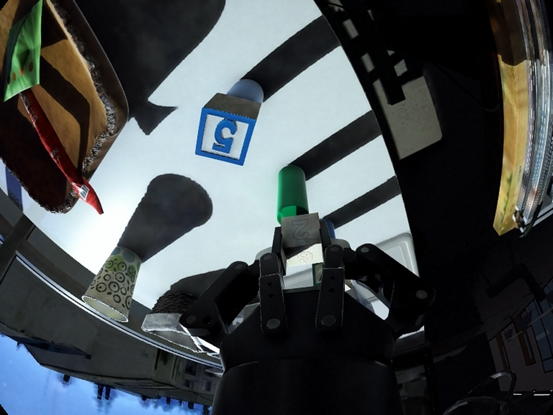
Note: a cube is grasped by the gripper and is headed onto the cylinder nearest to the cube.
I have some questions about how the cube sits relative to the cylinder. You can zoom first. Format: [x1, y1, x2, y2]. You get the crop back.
[250, 170, 350, 270]
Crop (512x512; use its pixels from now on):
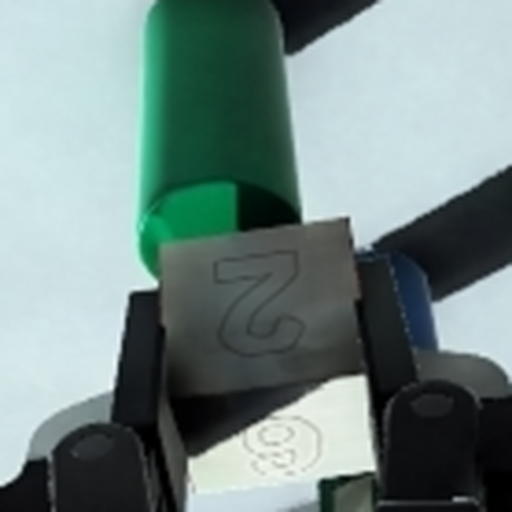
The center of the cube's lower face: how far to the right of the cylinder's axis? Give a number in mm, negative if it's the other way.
6.9
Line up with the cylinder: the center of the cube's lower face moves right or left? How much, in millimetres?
6.9 mm left
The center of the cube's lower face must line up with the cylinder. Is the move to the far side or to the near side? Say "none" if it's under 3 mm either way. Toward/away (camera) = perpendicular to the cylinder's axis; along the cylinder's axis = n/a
none
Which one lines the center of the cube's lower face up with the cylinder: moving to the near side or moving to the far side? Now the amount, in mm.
2.3 mm to the near side
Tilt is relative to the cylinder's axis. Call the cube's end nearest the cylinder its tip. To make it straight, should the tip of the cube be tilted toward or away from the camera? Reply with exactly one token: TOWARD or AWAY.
AWAY
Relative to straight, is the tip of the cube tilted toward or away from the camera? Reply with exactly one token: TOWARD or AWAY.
TOWARD
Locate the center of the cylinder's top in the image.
(220, 244)
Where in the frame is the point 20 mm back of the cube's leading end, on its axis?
(273, 383)
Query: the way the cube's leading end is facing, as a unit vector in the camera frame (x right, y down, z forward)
[-0.01, -0.73, 0.68]
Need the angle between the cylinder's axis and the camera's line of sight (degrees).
45
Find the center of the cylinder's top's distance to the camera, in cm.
20.2 cm
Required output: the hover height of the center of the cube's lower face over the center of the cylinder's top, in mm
7.2
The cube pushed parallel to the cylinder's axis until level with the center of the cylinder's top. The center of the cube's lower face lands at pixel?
(261, 252)
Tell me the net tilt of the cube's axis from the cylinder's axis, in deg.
5
